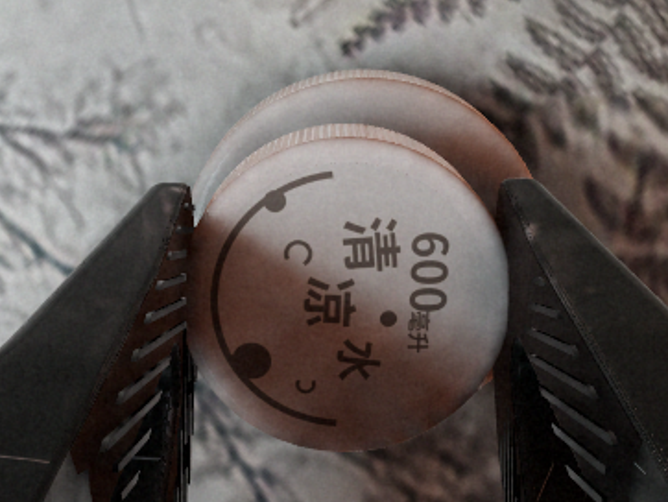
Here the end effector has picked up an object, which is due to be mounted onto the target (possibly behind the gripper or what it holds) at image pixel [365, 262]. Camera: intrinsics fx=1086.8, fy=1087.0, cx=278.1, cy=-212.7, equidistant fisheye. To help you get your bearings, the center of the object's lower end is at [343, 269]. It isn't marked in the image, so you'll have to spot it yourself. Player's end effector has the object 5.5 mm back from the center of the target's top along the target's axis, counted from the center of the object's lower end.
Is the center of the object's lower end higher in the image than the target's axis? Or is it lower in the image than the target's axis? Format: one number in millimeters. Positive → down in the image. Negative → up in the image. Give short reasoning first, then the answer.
Leading end at [343, 269], target at [365, 262]
Gap along the axis ≈ 5.5 mm
Pushed straight on, it lands at [343, 259]
Its miss has a component of 3.0 px up in the image
Scale that way ≈ 9.39 px/mm
Offset = 3.0 / 9.39 = 0.3 mm
Answer: -0.3

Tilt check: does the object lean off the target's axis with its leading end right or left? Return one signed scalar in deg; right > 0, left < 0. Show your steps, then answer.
Leading end at [343, 269]
10 mm back along its center line: [345, 289]
If it were straight, that would be at [344, 292]
The difference has a component of 1.2 px right
At about 11.45 px/mm, that's 1.2 / 11.45 = 0.1 mm
Its tail end leans asin(0.1 / 10) = 1° that way, so its leading end points left
Answer: -1
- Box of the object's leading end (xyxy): [193, 123, 492, 409]
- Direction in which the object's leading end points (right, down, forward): [0.04, 0.26, 0.96]
